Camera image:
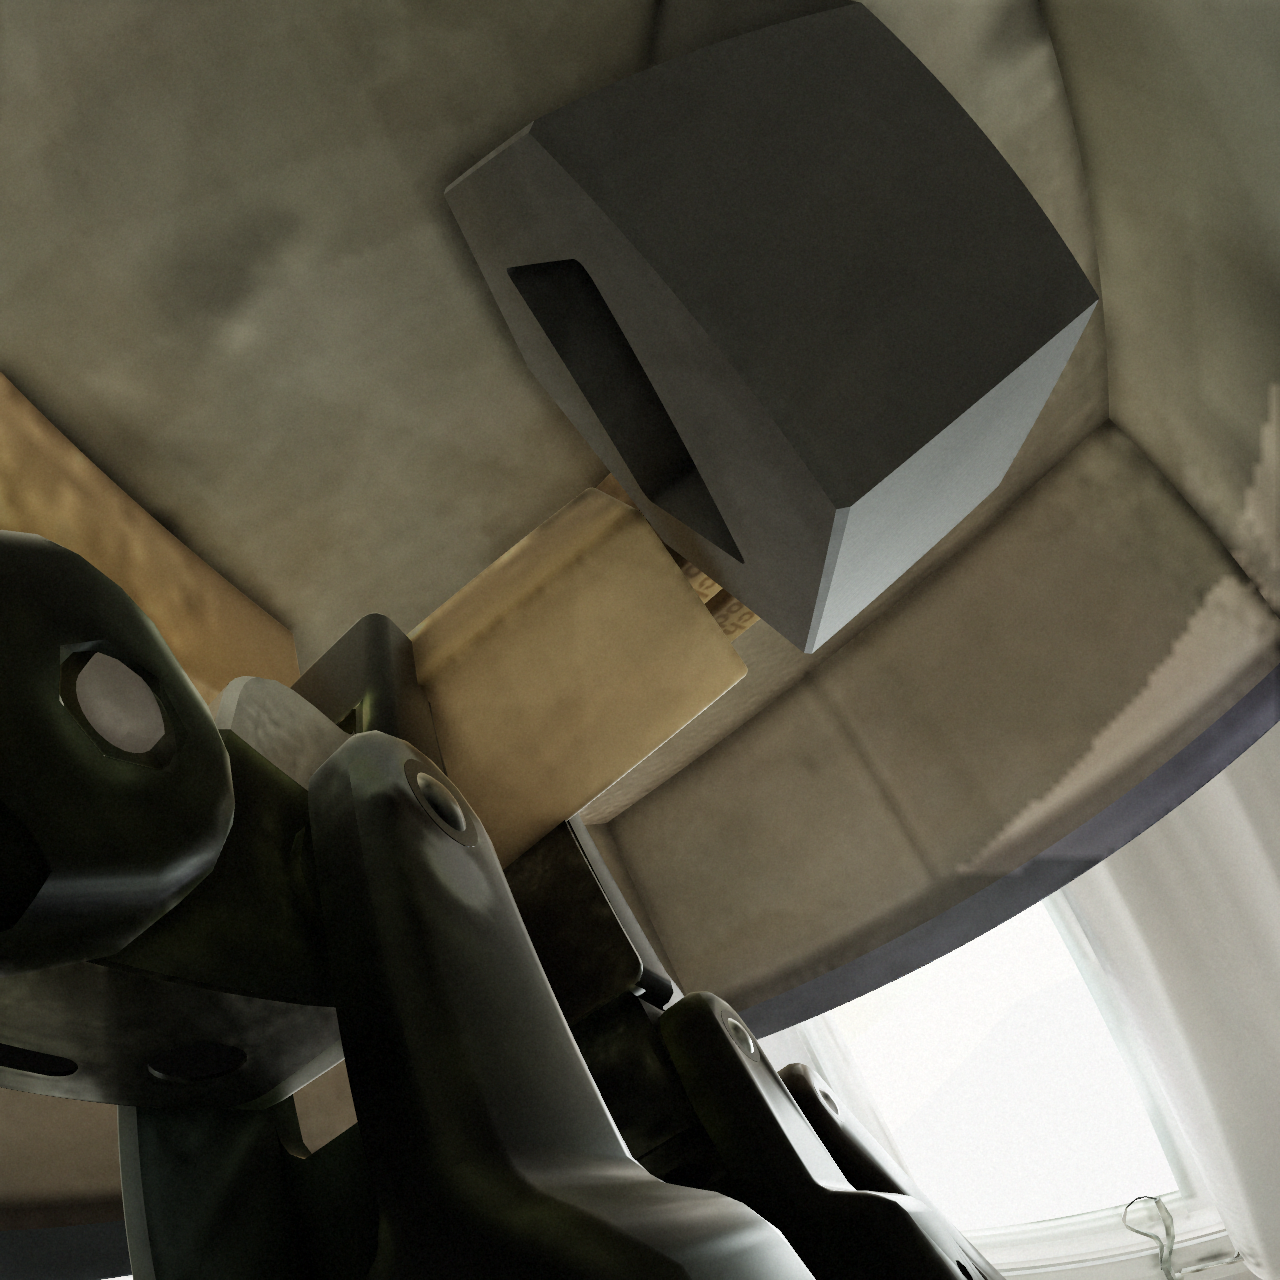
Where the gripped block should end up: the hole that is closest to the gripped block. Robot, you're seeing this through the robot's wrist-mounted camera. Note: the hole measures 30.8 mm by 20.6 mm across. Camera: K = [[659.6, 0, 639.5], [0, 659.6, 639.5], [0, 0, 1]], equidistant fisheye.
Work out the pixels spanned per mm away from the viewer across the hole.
3.1

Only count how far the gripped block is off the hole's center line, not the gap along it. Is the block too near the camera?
No

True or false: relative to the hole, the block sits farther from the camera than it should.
True

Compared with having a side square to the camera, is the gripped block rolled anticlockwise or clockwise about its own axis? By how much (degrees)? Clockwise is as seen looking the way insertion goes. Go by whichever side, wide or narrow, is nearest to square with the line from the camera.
29.9 deg clockwise

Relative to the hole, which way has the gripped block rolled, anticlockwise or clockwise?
anticlockwise

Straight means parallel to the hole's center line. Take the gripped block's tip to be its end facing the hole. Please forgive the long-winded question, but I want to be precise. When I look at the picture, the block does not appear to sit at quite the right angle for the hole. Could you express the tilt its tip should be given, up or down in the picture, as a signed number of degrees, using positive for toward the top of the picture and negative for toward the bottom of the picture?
-1.8°

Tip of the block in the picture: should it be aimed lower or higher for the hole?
lower

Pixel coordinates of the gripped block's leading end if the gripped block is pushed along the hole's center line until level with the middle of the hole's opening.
(694, 558)

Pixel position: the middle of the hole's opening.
(621, 407)

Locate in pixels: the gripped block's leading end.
(671, 576)

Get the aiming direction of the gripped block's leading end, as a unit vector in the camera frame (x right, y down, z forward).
[0.76, -0.65, 0.06]

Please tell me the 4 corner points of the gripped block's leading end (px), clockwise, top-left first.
(589, 481), (639, 506), (753, 674), (694, 627)

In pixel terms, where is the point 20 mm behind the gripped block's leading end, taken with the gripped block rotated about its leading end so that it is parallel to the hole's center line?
(533, 686)

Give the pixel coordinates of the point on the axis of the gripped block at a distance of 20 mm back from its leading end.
(537, 691)

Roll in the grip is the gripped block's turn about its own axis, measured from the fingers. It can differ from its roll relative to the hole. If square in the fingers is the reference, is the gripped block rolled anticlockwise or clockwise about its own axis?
anticlockwise
